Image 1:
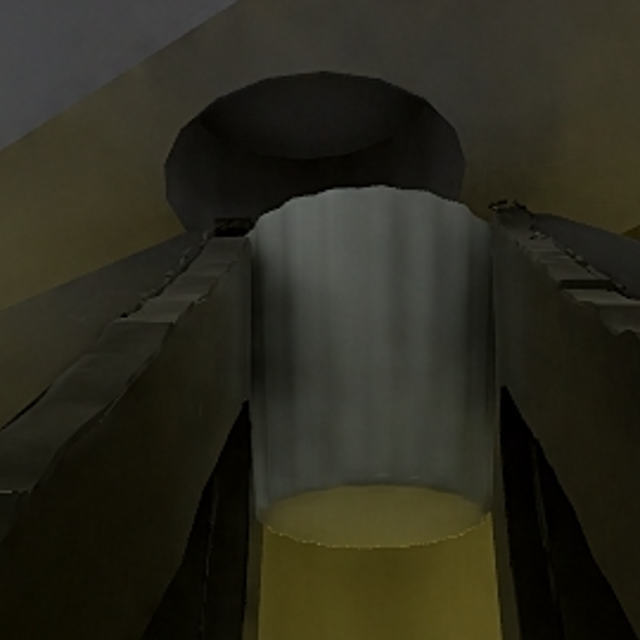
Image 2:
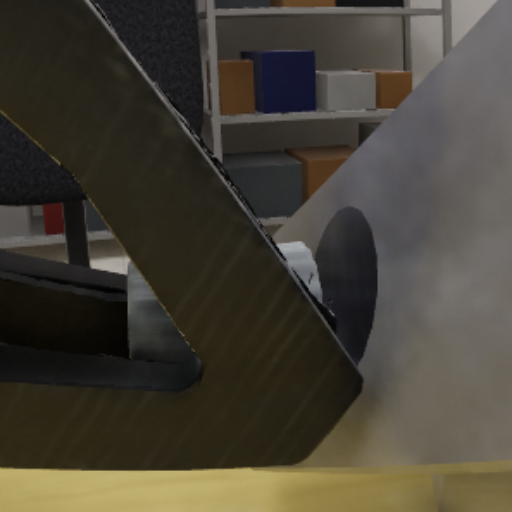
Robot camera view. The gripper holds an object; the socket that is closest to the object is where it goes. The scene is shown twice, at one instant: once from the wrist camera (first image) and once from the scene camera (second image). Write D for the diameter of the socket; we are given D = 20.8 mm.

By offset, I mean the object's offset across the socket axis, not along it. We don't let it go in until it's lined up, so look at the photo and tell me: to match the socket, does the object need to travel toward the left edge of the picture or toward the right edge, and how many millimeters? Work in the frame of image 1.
Toward the left edge, 3 mm

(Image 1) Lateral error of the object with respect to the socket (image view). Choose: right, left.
Right

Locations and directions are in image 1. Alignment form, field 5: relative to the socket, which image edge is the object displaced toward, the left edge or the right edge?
Right edge

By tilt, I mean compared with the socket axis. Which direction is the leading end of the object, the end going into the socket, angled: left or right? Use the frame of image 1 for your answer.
right

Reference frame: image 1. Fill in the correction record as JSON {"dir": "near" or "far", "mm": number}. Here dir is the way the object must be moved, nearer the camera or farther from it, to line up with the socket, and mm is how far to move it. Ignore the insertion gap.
{"dir": "near", "mm": 2}

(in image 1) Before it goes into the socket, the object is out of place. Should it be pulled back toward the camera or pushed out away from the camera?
Pulled back

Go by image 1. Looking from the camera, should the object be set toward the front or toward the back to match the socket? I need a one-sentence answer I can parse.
It should be set toward the front.

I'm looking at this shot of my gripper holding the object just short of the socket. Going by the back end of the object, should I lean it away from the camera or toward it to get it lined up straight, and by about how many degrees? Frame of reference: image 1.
Toward the camera, 10°

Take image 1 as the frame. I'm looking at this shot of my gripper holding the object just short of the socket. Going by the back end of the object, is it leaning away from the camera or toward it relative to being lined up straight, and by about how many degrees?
Away from the camera, 10°

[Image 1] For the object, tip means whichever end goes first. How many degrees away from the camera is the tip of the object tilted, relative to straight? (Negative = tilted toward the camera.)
-10°
